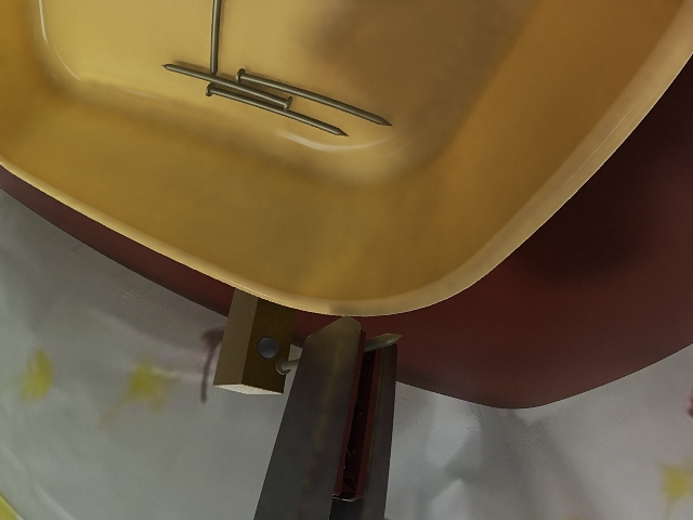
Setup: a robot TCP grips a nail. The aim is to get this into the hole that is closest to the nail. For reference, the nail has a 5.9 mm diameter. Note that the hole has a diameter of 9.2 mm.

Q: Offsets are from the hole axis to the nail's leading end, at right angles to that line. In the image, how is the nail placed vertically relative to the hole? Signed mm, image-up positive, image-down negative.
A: -9 mm
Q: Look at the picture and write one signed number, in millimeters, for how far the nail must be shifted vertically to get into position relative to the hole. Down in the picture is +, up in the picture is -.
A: -9 mm
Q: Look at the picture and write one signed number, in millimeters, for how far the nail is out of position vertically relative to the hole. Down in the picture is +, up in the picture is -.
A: +9 mm
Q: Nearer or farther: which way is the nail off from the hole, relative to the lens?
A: Nearer
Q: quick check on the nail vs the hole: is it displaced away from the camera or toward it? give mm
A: toward the camera, 8 mm
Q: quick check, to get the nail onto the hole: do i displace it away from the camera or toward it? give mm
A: away from the camera, 8 mm
